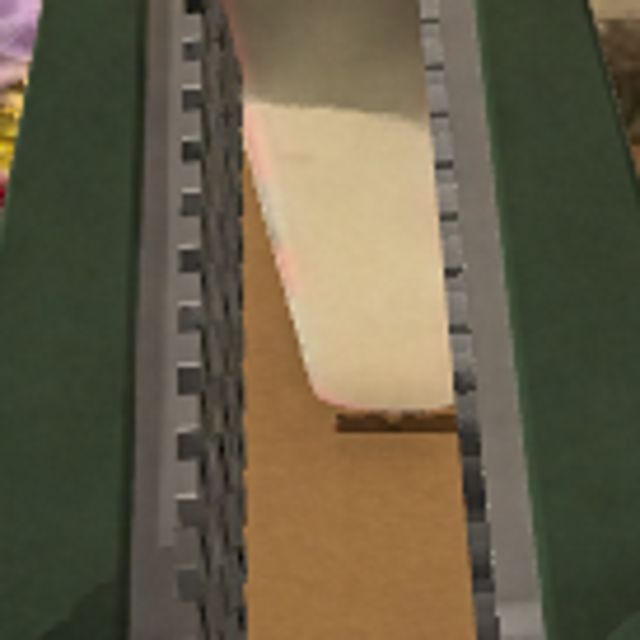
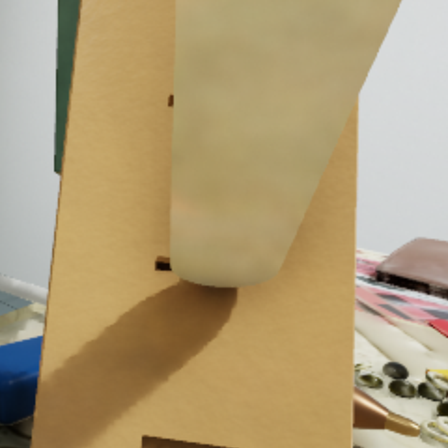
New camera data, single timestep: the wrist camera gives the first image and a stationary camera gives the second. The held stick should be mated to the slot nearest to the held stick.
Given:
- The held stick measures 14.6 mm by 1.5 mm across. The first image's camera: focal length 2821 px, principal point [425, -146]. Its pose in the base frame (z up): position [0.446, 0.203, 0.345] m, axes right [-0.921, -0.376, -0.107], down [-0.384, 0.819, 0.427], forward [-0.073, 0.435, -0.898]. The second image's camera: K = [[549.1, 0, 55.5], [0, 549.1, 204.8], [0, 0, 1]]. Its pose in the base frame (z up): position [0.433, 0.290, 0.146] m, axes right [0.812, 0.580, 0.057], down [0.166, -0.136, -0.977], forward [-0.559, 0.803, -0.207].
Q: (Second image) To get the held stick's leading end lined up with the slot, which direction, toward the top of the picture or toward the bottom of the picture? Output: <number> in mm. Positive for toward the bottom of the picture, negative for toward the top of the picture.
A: -2.2
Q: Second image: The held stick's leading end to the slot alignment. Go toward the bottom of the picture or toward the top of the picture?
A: up
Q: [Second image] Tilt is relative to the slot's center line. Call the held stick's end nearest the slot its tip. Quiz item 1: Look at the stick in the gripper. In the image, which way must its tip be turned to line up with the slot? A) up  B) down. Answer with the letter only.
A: A
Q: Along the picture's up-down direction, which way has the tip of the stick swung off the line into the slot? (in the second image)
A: Downward
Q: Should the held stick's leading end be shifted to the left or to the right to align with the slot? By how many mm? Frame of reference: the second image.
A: 1.9 mm left
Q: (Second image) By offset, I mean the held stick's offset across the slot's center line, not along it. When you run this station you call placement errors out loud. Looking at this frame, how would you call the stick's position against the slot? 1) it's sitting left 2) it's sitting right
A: 2
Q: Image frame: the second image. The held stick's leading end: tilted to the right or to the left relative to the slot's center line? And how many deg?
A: 3° right
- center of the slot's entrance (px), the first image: [411, 423]
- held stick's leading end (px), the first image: [391, 404]
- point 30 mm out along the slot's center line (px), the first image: [377, 243]
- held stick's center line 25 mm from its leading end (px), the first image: [380, 338]
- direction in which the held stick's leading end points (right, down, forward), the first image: [0.03, 0.42, 0.91]
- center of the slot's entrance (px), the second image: [205, 267]
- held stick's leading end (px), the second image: [219, 282]
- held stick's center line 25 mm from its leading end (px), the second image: [236, 201]
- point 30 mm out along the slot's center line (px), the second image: [245, 247]
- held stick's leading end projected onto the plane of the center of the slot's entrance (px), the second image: [219, 282]
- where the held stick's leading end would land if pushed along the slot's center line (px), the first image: [391, 405]
